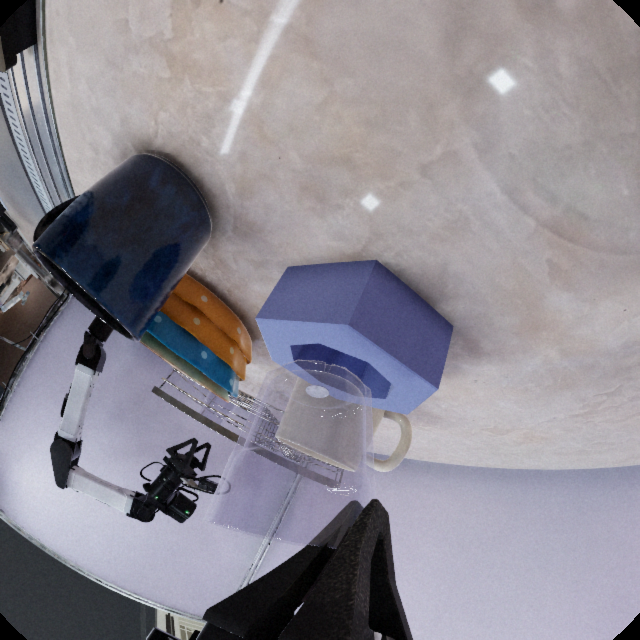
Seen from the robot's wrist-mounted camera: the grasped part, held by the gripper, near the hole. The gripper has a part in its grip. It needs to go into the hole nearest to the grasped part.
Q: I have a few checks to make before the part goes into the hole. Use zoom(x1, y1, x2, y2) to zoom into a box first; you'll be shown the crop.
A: zoom(120, 320, 440, 640)
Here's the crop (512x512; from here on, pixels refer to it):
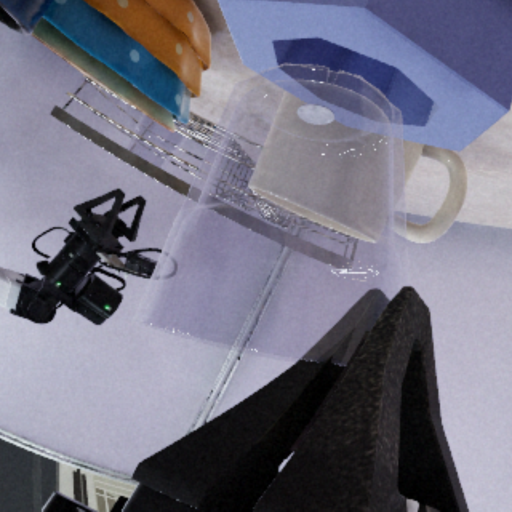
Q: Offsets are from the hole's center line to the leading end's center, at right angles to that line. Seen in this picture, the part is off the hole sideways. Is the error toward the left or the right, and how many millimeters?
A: Toward the left, 9 mm
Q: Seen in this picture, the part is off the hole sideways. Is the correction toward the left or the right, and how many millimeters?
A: Toward the right, 9 mm
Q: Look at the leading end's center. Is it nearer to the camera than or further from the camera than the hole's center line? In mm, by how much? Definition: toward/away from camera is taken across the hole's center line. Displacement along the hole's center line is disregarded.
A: Further, 2 mm
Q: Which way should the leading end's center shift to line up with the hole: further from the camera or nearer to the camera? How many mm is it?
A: Nearer, 2 mm
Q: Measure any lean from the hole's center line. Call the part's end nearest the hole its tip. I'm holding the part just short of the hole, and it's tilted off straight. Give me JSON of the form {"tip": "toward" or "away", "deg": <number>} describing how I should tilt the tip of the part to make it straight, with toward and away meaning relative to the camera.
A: {"tip": "toward", "deg": 17}
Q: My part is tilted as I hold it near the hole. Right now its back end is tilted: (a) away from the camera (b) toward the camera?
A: b
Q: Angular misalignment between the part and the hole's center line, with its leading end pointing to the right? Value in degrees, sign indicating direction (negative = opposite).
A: -13
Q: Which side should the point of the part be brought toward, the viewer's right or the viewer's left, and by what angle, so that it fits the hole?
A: The viewer's right, 13°
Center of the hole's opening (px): [352, 86]
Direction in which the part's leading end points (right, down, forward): [0.15, -0.71, 0.69]
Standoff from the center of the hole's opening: 14 mm
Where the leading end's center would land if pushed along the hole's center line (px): [330, 78]
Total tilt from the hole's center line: 21°
